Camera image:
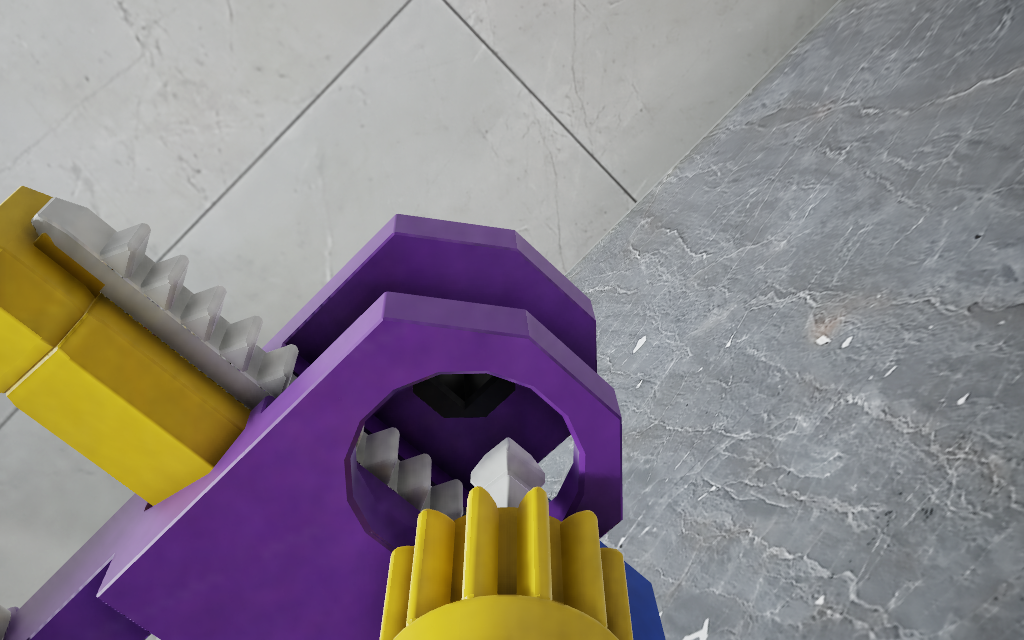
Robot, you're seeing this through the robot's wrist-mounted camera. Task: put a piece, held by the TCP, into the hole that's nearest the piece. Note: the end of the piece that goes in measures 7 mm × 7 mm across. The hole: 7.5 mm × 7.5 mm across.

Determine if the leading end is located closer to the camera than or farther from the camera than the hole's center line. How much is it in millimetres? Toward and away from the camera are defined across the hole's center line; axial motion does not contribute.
farther, 2.3 mm
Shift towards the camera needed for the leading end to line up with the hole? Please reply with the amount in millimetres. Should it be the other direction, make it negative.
2.3
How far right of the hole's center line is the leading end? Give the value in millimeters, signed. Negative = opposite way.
5.5
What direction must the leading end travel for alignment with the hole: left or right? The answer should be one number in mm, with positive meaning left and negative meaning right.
5.5
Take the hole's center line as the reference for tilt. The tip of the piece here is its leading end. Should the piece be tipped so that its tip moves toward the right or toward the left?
Its tip should move toward the left.
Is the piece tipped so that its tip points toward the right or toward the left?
Its tip points toward the right.
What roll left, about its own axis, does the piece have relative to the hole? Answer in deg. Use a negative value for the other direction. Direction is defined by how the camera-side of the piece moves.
1
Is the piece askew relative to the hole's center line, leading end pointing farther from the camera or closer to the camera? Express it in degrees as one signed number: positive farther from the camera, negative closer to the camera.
-5
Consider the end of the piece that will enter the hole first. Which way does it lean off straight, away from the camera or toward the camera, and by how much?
Toward the camera, 5°
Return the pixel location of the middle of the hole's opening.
[463, 372]
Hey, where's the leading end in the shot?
[508, 455]
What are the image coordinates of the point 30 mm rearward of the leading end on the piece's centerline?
[506, 623]
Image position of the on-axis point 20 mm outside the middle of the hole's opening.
[465, 444]
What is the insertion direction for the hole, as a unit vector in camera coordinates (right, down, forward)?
[-0.05, -0.43, 0.90]
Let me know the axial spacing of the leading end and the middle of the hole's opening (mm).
19.6 mm
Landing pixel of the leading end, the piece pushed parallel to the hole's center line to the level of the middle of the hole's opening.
[501, 383]
